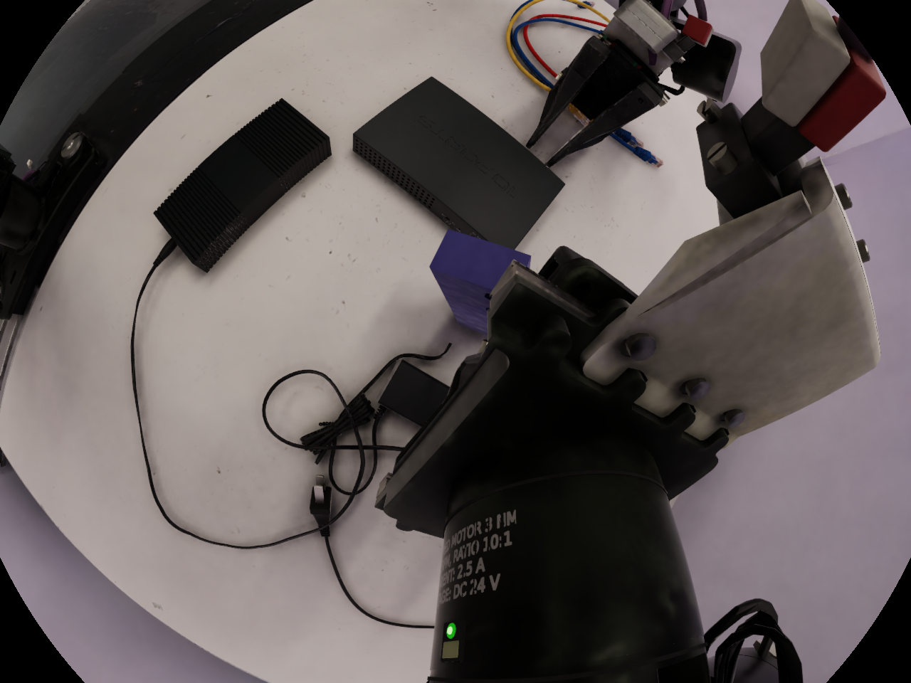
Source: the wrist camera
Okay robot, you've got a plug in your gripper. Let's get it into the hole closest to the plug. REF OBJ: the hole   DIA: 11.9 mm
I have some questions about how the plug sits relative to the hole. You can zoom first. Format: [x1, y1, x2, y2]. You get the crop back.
[450, 270, 550, 370]
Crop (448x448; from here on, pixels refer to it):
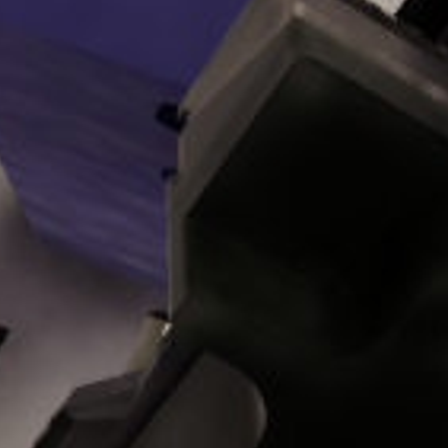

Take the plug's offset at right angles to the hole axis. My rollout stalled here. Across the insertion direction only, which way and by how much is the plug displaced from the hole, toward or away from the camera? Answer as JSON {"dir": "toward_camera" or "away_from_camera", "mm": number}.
{"dir": "toward_camera", "mm": 3.1}

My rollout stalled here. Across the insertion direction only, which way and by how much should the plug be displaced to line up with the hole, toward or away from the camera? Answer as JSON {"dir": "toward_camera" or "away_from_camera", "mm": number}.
{"dir": "away_from_camera", "mm": 3.1}

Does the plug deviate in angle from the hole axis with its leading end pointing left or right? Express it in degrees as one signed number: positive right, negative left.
-1
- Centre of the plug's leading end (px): (170, 318)
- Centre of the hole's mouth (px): (202, 189)
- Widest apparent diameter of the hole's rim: 92 px
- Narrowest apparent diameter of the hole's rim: 25 px
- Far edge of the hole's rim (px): (197, 200)
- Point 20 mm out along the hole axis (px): (142, 330)
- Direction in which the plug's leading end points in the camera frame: [0.39, -0.90, 0.18]
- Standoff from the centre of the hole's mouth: 17.8 mm
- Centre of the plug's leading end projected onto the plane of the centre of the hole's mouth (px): (223, 191)
